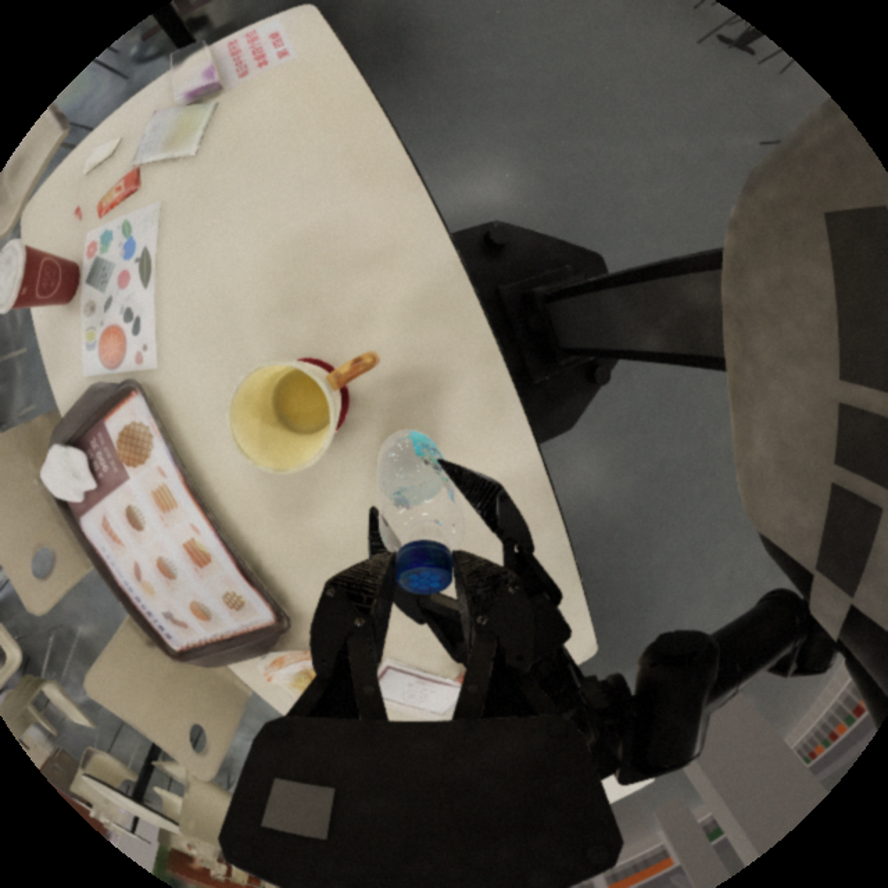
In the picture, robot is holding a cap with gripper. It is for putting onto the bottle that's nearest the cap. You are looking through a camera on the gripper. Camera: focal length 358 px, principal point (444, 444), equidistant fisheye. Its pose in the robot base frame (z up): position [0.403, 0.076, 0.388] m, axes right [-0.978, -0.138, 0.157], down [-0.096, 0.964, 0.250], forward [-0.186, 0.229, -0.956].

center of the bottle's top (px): (429, 553)
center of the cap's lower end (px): (424, 556)
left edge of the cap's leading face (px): (397, 558)
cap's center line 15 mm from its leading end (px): (424, 578)
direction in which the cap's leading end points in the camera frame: [-0.04, -0.57, 0.82]
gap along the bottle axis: 8 mm
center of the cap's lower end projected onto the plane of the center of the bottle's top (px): (422, 549)
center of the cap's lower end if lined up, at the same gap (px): (431, 561)
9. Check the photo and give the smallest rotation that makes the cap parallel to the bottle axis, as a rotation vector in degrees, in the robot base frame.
[21, -4, 0]
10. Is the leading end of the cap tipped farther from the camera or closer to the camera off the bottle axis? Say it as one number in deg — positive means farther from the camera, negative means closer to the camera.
-19
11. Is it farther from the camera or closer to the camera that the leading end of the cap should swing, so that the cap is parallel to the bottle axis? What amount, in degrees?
farther, 19°
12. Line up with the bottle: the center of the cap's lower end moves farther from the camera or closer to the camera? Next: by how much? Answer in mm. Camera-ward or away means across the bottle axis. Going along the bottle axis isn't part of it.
farther, 4 mm
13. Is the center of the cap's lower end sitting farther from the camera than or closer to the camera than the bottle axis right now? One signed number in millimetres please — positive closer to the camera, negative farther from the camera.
4
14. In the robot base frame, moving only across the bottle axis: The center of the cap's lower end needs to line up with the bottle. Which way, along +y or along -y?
+y
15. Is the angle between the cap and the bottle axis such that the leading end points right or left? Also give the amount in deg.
right, 9°
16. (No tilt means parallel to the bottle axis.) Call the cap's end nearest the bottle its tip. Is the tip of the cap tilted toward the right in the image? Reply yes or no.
yes
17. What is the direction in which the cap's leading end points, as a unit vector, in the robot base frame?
[-0.06, -0.36, -0.93]
